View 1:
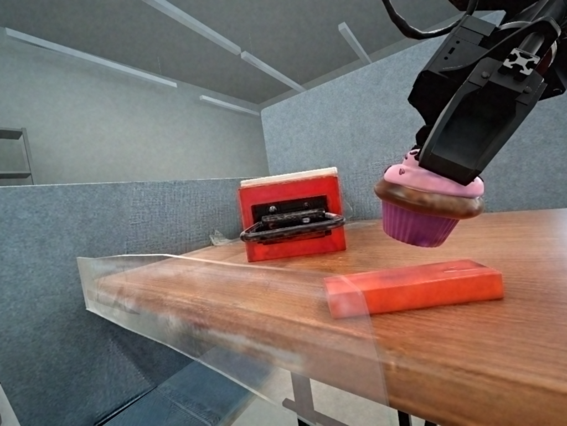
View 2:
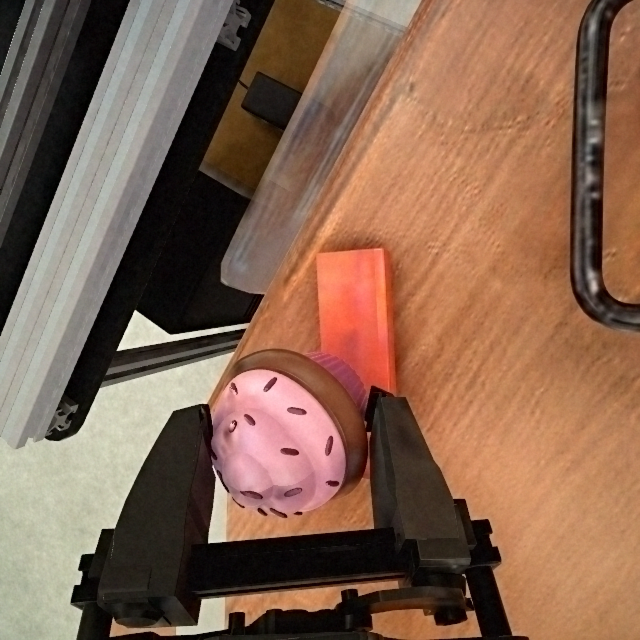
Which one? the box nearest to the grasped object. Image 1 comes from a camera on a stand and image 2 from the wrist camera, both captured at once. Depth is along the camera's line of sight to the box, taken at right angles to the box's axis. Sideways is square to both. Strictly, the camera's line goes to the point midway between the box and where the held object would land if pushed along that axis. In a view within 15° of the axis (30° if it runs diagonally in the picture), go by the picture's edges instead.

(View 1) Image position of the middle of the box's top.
(403, 274)
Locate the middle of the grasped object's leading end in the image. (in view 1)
(411, 236)
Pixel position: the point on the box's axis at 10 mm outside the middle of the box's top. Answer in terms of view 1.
(401, 258)
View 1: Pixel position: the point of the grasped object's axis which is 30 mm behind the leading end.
(425, 184)
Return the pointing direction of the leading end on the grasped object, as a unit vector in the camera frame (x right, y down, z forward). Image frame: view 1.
[-0.11, 0.95, 0.31]
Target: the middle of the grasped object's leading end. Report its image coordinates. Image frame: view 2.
(329, 390)
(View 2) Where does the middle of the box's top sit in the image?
(354, 366)
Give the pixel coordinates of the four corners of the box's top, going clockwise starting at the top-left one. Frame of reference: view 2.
(314, 252), (384, 246), (395, 482), (327, 477)
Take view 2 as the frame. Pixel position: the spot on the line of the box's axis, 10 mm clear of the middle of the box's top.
(348, 370)
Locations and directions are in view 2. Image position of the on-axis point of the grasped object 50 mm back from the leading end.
(238, 476)
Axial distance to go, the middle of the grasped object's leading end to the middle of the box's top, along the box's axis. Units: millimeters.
23 mm
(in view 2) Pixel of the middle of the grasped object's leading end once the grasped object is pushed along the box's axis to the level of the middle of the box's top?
(345, 378)
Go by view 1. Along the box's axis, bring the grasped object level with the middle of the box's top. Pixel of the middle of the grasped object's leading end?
(415, 275)
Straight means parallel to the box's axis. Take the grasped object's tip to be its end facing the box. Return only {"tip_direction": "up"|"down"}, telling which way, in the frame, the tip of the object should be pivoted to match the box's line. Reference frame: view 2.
{"tip_direction": "down"}
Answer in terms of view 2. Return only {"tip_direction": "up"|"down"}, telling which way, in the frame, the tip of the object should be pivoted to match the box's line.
{"tip_direction": "down"}
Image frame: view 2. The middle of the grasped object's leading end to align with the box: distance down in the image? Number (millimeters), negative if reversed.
-5
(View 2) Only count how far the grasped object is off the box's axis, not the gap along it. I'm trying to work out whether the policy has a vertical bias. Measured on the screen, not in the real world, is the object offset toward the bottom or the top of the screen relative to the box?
Bottom
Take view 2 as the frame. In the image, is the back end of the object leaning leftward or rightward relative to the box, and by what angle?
Leftward, 13°
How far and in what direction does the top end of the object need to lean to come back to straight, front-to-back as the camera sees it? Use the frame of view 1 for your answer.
8° away from the camera
